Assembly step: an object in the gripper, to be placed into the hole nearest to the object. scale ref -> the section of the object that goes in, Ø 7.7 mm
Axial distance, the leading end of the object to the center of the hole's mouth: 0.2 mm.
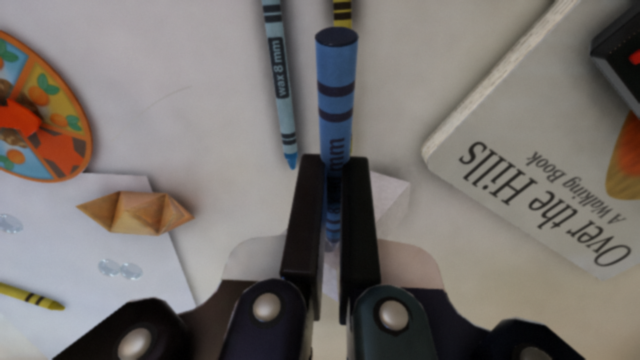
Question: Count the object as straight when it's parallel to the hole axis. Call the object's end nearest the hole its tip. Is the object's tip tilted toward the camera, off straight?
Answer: No.
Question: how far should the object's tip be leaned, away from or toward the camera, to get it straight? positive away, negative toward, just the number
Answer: -19°
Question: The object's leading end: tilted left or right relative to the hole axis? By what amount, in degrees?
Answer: Left, 2°
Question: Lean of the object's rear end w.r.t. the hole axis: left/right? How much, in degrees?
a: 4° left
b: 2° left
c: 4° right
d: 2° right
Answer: d
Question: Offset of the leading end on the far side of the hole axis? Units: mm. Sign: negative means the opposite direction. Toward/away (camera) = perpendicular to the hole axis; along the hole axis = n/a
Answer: -0.6
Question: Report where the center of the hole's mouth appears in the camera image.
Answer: (328, 244)
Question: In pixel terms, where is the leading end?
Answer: (333, 244)
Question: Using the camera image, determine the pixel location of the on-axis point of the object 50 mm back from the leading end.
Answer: (334, 166)
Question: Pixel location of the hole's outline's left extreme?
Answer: (317, 245)
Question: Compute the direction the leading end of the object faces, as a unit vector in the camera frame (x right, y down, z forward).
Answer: [0.03, 0.62, 0.78]
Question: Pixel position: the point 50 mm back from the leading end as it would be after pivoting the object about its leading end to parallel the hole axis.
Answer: (327, 134)
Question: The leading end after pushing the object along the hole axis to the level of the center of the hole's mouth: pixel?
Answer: (333, 245)
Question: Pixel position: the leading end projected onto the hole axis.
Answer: (328, 244)
